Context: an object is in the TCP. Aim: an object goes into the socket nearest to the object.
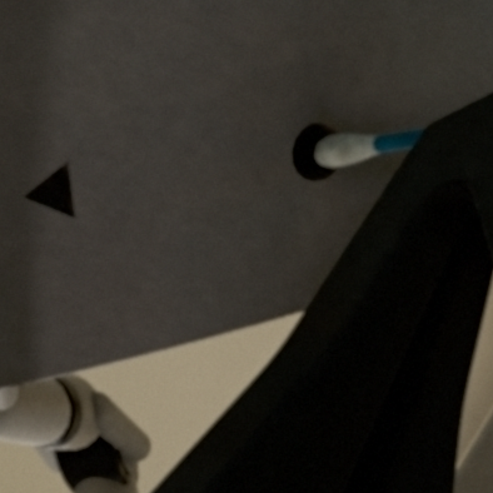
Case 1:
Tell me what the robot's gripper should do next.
Tilt the object's tail end 15.7° toward the bottom of the picture, pivoting on its leading end. Then push it straight in.
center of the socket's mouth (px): (317, 152)
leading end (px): (319, 153)
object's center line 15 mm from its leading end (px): (381, 144)
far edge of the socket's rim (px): (341, 161)
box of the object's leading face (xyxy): [309, 140, 330, 166]
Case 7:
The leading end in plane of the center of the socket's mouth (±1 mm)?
yes
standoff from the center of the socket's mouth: 0.3 mm
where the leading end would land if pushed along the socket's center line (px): (319, 152)
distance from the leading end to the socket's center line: 0.2 mm
